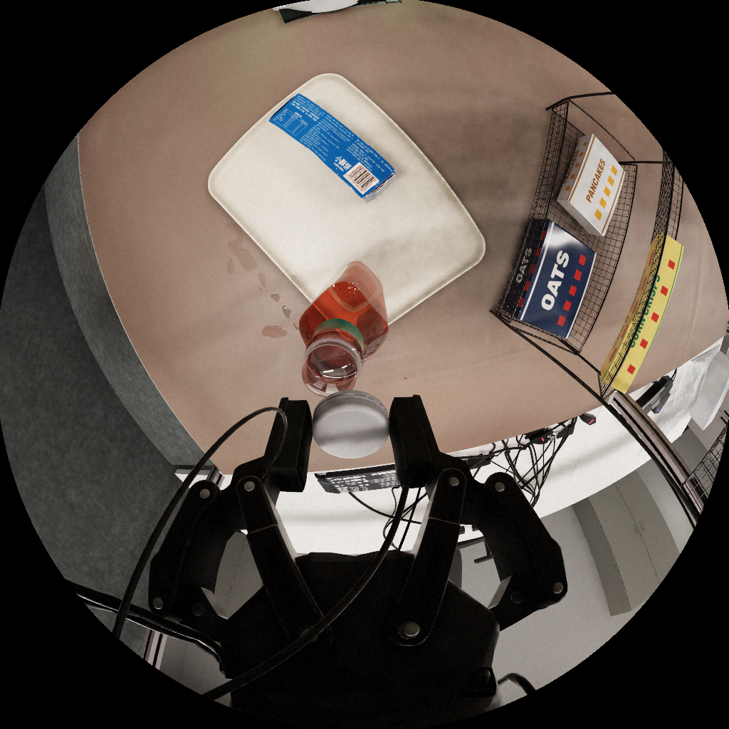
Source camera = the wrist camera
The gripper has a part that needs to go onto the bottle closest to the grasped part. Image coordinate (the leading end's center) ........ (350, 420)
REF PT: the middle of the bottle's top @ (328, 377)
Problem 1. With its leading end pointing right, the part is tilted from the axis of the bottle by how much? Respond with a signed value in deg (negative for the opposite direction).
-5.1
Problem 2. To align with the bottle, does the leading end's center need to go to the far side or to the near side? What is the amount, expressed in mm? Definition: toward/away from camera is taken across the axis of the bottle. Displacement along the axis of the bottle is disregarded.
Near side, 1 mm
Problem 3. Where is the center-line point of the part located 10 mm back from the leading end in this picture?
(350, 433)
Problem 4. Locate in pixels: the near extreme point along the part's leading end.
(357, 390)
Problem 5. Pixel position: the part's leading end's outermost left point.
(313, 415)
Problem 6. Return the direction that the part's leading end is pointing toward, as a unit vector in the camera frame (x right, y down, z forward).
[-0.06, -0.50, 0.86]
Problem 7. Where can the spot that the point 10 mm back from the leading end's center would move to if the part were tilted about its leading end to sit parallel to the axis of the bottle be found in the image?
(349, 433)
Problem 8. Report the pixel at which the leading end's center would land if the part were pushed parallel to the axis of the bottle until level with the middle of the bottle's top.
(354, 384)
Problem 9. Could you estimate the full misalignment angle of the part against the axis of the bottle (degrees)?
5.4 deg
